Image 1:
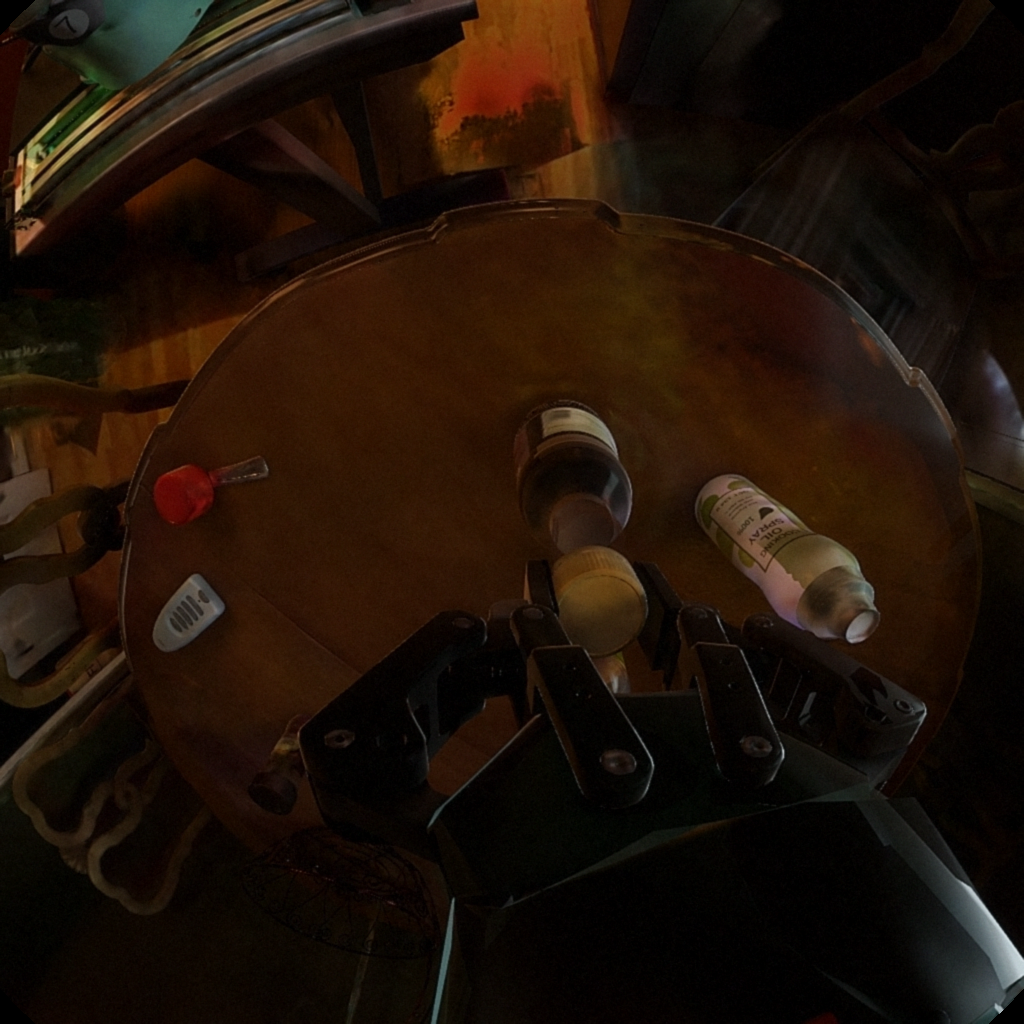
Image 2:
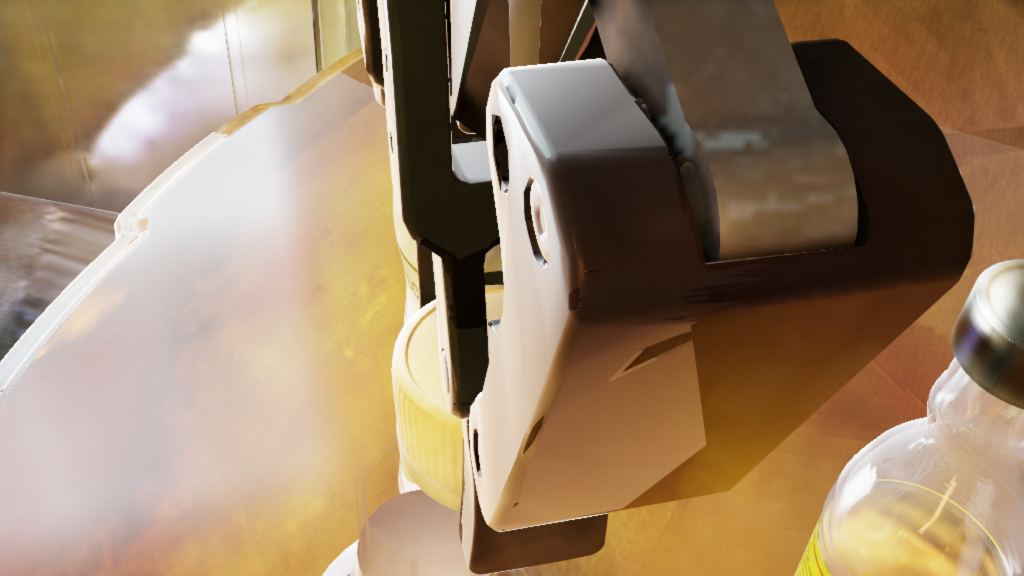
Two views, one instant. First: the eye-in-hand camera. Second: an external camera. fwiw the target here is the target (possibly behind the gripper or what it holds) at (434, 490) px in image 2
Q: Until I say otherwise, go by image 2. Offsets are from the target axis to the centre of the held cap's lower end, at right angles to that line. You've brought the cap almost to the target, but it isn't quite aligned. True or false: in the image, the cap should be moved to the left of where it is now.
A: True
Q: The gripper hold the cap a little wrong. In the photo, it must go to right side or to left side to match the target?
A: Left side
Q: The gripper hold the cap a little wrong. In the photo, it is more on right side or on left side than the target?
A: Right side
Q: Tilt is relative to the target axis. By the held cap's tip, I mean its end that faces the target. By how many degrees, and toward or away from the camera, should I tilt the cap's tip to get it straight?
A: 2 degrees, away from the camera.
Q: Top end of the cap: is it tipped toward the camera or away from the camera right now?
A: away
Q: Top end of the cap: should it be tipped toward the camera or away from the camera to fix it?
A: toward
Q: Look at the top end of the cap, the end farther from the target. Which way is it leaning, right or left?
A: Left
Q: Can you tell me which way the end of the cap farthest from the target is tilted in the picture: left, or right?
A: Left
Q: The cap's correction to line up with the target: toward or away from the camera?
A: Toward
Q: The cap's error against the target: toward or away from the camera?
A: Away
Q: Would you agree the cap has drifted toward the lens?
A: No
